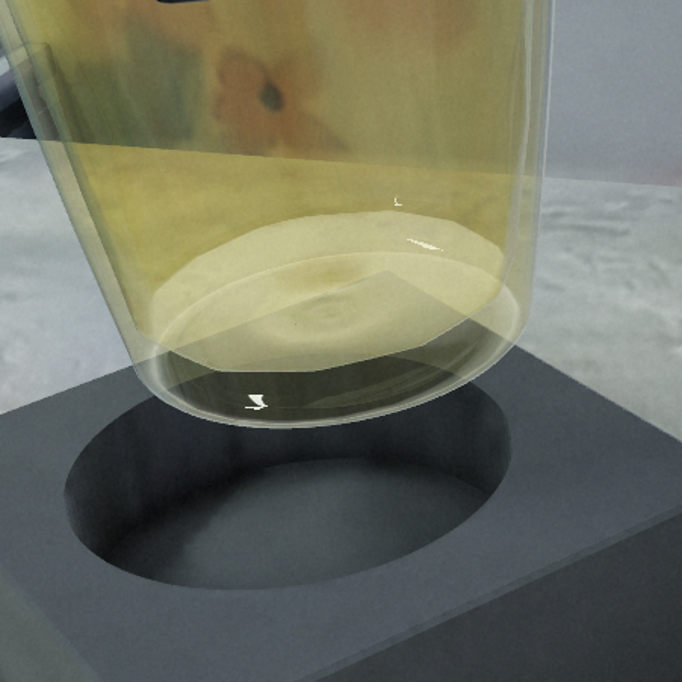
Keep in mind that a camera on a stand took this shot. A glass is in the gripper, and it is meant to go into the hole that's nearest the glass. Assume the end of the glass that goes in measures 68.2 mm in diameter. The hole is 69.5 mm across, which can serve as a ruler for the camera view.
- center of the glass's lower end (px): [332, 332]
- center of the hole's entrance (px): [286, 460]
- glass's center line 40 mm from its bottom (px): [292, 84]
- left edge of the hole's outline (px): [63, 494]
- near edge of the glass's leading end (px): [350, 428]
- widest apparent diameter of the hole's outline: 453 px
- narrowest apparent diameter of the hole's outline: 227 px
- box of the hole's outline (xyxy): [64, 353, 511, 590]
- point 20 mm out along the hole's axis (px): [267, 345]
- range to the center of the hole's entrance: 29.6 cm
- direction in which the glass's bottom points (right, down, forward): [0.15, 0.84, 0.51]
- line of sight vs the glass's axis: 63°
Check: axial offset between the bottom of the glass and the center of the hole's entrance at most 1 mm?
no
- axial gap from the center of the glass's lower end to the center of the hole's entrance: 16 mm
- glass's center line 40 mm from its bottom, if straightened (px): [296, 83]
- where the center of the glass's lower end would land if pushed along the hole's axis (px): [345, 423]
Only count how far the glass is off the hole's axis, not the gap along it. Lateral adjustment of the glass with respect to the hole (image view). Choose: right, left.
Left
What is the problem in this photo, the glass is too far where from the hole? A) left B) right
B
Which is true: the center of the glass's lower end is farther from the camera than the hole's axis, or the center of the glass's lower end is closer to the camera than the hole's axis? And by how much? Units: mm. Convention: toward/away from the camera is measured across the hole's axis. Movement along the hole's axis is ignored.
farther, 9 mm
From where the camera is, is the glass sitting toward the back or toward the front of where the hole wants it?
back
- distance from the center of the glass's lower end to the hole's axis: 13 mm
